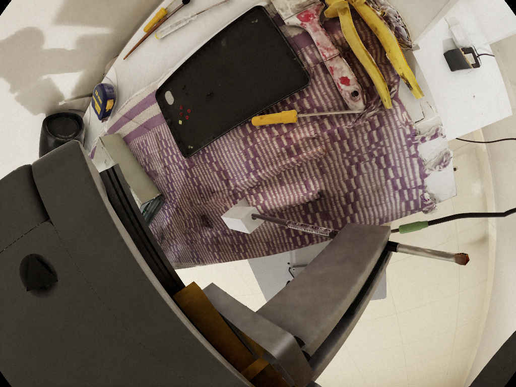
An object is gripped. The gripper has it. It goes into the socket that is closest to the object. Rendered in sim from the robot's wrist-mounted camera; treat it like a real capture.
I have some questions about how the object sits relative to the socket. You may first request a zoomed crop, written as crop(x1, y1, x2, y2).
crop(200, 160, 300, 260)
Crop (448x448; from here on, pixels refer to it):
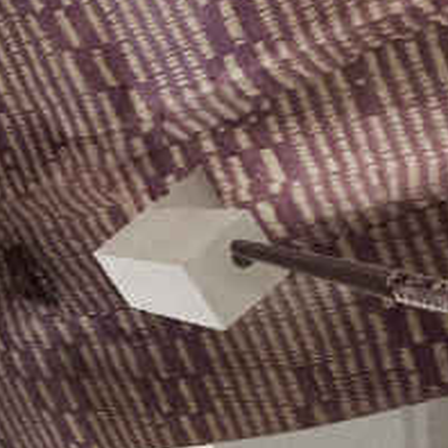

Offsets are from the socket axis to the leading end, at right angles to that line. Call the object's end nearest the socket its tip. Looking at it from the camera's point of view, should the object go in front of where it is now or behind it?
behind

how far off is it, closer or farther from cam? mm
closer, 8.2 mm

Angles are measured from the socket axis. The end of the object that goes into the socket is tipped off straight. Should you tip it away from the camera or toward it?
away

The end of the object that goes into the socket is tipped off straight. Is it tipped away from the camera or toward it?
toward

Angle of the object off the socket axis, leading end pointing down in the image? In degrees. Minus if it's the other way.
-5
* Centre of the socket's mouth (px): (244, 254)
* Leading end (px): (234, 245)
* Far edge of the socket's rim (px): (255, 255)
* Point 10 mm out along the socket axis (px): (266, 256)
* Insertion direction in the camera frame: [-0.48, 0.05, 0.87]
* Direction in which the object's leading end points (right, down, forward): [-0.53, -0.04, 0.85]
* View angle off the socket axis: 28 degrees
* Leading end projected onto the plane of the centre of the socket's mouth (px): (211, 244)
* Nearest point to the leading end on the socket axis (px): (267, 256)
